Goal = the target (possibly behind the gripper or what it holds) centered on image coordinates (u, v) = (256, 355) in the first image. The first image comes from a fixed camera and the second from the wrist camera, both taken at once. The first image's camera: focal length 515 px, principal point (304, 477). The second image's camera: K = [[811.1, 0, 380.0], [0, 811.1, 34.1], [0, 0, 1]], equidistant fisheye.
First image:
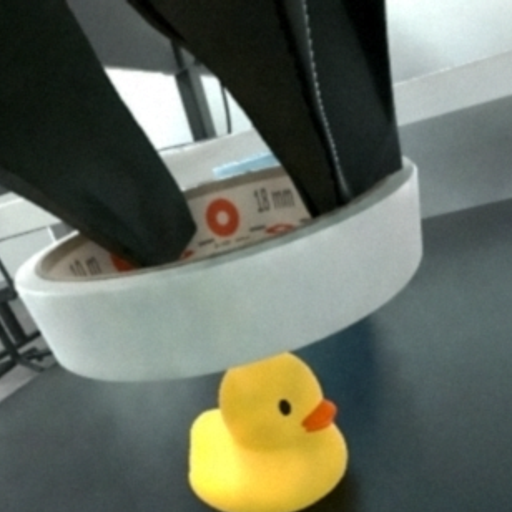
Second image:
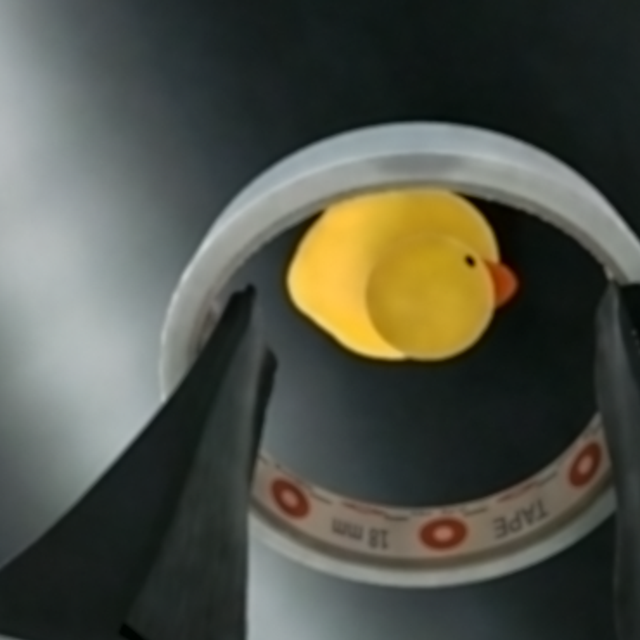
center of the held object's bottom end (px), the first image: (236, 288)
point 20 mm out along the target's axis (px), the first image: (231, 278)
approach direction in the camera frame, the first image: [0.25, 0.80, 0.54]
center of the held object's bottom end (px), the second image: (419, 353)
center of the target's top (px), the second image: (424, 319)
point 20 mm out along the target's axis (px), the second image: (418, 362)
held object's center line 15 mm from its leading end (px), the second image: (422, 395)
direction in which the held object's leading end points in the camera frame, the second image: [0.02, -0.12, 0.99]
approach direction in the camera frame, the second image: [0.11, -0.06, 0.99]
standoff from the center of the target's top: 17 mm
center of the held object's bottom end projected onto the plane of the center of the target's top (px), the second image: (424, 317)
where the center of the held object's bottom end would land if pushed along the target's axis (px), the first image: (257, 354)
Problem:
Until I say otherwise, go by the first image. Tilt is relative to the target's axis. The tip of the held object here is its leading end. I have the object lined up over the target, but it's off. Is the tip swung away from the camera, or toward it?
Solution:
Away from the camera.
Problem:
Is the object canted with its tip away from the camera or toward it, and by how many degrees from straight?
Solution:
Tip away from the camera, 6°
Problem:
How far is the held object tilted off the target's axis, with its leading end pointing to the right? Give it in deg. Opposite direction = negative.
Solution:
-1
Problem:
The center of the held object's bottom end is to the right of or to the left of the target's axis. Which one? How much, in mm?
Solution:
0 mm
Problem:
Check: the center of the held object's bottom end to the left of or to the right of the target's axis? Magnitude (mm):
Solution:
0 mm
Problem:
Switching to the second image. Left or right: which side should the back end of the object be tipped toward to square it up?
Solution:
Left
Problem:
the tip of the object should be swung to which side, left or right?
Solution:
right
